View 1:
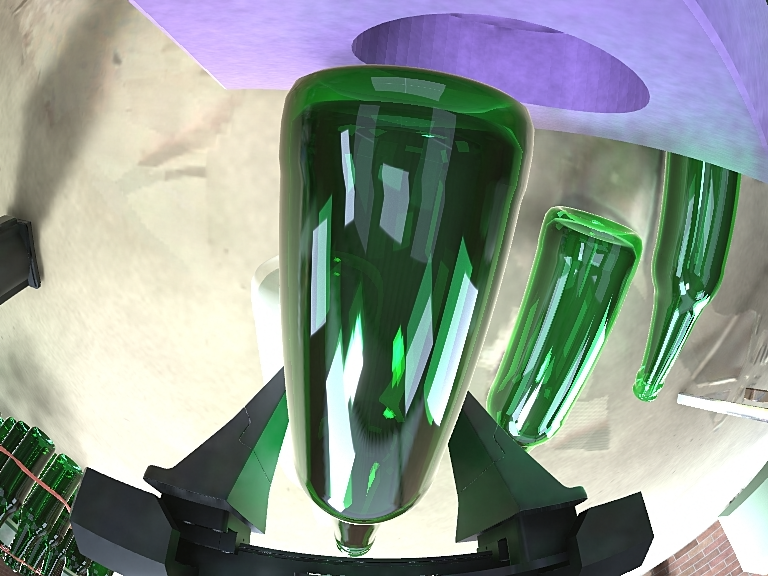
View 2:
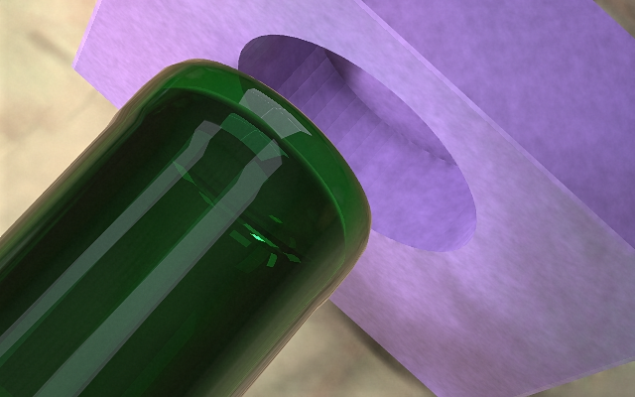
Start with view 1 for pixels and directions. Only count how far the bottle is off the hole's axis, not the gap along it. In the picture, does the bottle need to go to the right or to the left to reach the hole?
It needs to go to the right.

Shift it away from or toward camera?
Toward
